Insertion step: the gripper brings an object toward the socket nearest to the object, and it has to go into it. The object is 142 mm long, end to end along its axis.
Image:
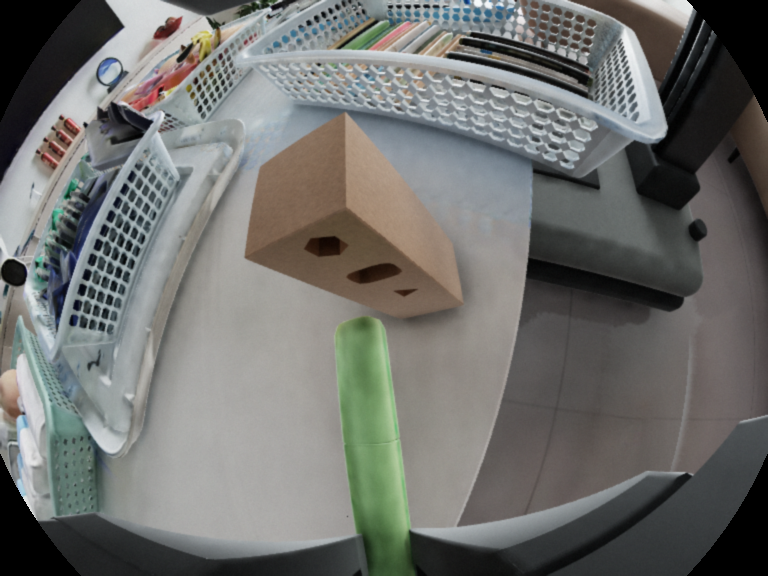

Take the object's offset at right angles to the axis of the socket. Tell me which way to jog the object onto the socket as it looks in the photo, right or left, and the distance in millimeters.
Right, 6 millimeters

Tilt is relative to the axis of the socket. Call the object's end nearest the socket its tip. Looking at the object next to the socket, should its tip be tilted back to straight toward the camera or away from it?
Its tip should be tilted back toward the camera.

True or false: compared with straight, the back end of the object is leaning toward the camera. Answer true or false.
true

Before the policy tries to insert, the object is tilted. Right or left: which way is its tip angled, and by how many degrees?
Left, 2 degrees

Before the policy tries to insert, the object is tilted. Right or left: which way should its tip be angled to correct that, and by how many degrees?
Right, 2 degrees
